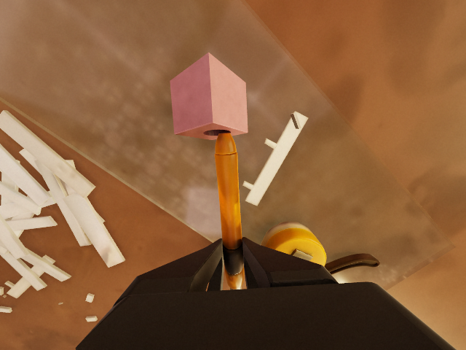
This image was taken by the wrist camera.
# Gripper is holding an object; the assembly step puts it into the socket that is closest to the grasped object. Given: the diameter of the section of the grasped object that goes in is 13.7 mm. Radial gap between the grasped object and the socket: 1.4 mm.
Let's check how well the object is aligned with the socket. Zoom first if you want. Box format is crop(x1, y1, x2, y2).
crop(160, 110, 300, 250)
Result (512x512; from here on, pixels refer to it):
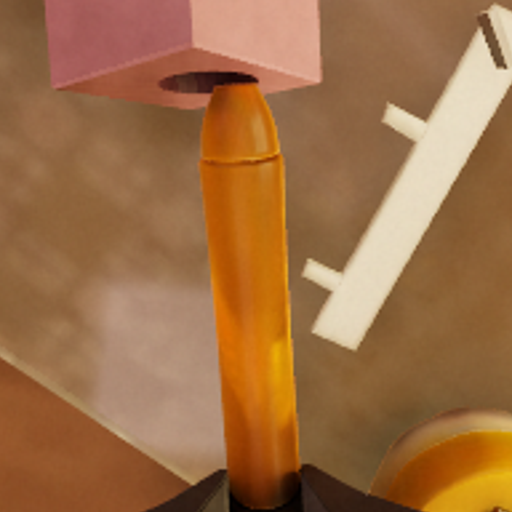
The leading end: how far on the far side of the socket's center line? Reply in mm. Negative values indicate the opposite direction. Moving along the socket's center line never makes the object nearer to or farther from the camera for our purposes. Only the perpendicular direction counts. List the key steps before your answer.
Leading end at [235, 84], socket at [208, 83]
Gap along the axis ≈ 1.5 mm
Pushed straight in, it lands at [234, 74]
Its miss has a component of 7.8 px nearer to the camera
Scale that way ≈ 1.47 px/mm
Offset = 7.8 / 1.47 = 5.3 mm
=> -5.3
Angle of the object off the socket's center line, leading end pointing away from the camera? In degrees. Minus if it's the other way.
-14
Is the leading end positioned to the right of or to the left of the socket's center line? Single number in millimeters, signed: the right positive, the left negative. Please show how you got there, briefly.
Leading end at [235, 84], socket at [208, 83]
Gap along the axis ≈ 1.5 mm
Pushed straight in, it lands at [234, 74]
Its miss has a component of 26.6 px to the right
Scale that way ≈ 6.26 px/mm
Offset = 26.6 / 6.26 = 4.2 mm
=> 4.2
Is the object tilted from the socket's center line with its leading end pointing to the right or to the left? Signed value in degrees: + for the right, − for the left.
-1
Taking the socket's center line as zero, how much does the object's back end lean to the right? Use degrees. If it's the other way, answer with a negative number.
1
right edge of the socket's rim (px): [258, 81]
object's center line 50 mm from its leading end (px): [255, 364]
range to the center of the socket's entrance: 9.0 cm
